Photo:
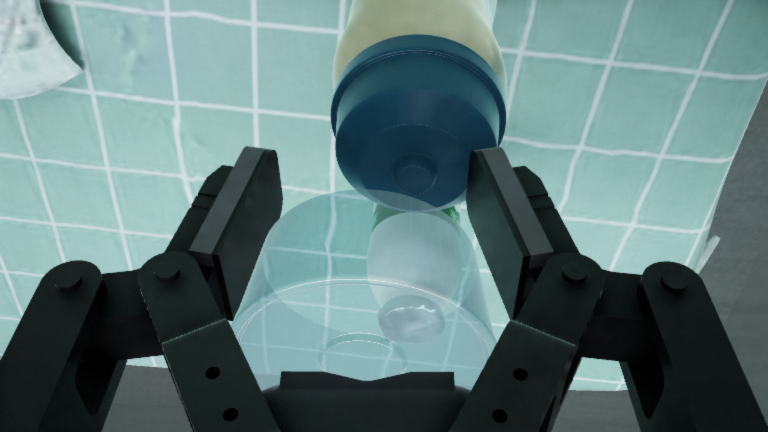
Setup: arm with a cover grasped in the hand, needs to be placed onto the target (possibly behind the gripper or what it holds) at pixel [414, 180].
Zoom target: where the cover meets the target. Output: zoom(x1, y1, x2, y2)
zoom(170, 90, 480, 400)
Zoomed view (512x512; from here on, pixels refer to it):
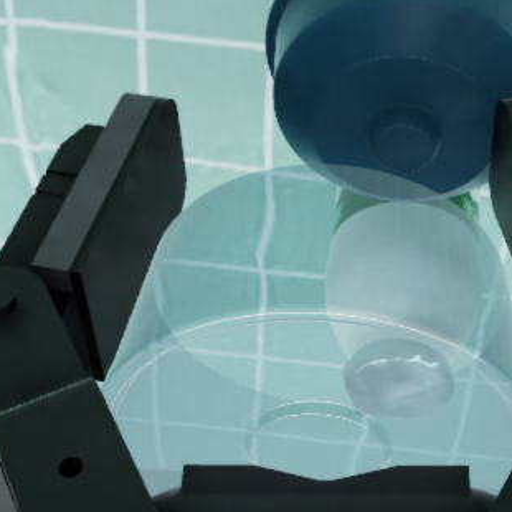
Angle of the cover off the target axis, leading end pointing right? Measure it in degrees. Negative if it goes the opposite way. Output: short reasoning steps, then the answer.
Leading end at (329,295)
20 mm back along its center line: (320,416)
If it were straight, that would be at (316,417)
The difference has a component of 3.6 px right
At about 8.12 px/mm, that's 3.6 / 8.12 = 0.4 mm
Its back end leans asin(0.4 / 20) = 1° that way, so its leading end points left
Answer: -1
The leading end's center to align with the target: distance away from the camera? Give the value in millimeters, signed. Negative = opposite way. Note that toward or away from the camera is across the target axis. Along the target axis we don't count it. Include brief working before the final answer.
Leading end at (329,295), target at (403,150)
Gap along the axis ≈ 33.2 mm
Pushed straight on, it lands at (345,131)
Its miss has a component of 13.8 px toward the camera
Scale that way ≈ 4.87 px/mm
Offset = 13.8 / 4.87 = 2.8 mm
Answer: 2.8
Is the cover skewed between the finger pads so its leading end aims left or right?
Right
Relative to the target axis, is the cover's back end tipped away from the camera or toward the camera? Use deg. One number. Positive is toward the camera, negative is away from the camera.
1
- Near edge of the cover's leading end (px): (335,163)
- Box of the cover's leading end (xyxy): [150, 163, 508, 404]
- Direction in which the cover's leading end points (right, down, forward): [0.04, -0.70, 0.72]
